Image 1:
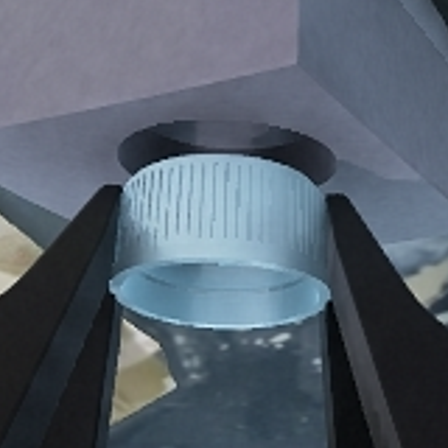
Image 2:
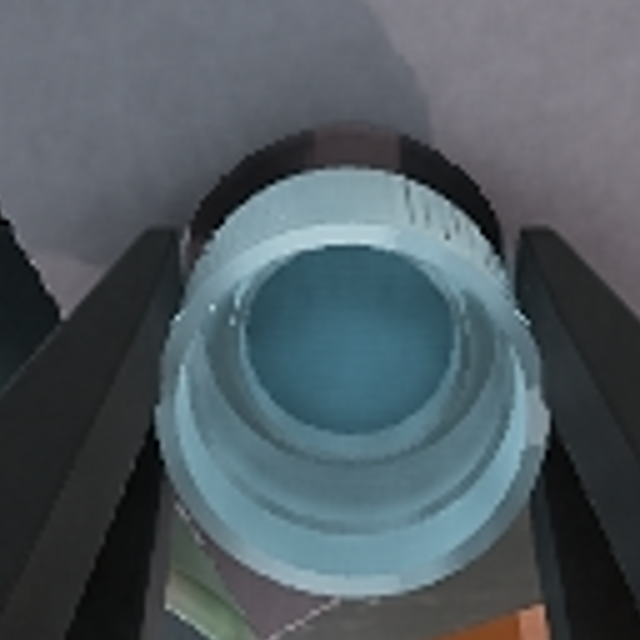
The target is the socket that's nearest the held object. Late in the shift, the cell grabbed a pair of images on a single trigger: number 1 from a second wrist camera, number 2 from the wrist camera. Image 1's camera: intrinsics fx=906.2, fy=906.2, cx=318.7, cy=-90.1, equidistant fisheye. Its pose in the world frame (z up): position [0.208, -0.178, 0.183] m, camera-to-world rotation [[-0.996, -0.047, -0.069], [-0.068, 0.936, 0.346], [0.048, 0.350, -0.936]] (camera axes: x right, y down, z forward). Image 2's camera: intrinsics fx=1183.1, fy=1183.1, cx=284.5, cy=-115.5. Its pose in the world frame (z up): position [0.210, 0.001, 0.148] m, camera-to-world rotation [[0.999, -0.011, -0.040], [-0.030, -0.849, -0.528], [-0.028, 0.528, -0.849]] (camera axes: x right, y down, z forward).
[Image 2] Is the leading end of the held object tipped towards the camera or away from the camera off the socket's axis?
Towards

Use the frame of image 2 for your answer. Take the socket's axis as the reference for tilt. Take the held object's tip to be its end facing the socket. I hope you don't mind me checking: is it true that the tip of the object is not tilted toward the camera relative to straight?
No

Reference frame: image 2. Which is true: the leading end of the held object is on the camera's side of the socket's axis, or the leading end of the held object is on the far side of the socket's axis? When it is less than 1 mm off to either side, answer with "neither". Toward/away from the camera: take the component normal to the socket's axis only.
neither

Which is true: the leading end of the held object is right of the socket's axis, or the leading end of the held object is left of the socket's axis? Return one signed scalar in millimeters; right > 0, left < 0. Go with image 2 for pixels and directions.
0.3

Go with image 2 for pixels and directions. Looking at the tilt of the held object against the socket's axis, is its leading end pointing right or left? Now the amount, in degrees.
1° right
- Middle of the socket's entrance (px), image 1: (226, 164)
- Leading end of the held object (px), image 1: (223, 197)
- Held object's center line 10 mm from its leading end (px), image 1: (221, 258)
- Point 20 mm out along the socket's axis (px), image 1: (221, 290)
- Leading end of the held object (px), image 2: (349, 320)
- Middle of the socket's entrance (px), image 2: (345, 297)
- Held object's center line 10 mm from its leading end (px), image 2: (349, 374)
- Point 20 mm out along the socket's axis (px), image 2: (348, 384)
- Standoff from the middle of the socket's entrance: 5.4 mm
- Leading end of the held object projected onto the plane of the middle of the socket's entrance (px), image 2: (348, 299)
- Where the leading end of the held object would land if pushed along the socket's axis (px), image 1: (225, 164)

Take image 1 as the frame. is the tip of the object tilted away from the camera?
yes

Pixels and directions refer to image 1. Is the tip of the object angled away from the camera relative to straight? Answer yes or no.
yes
